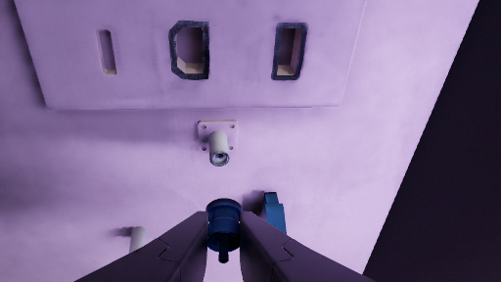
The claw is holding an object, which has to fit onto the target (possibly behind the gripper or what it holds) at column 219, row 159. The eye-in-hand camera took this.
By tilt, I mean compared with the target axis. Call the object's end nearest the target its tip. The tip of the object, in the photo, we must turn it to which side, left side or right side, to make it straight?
left
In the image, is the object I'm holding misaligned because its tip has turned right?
Yes
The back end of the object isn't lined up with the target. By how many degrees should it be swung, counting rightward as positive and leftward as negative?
+4.6°
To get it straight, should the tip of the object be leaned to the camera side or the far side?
Lean it 2.8° to the far side.
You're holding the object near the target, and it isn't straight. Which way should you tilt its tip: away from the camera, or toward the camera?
away
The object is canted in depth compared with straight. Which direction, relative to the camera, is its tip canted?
Toward the camera
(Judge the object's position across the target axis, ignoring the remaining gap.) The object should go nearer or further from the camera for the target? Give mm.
Nearer, 3.3 mm.
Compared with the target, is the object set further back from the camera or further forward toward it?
Further back
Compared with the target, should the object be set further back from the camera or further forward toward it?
Further forward
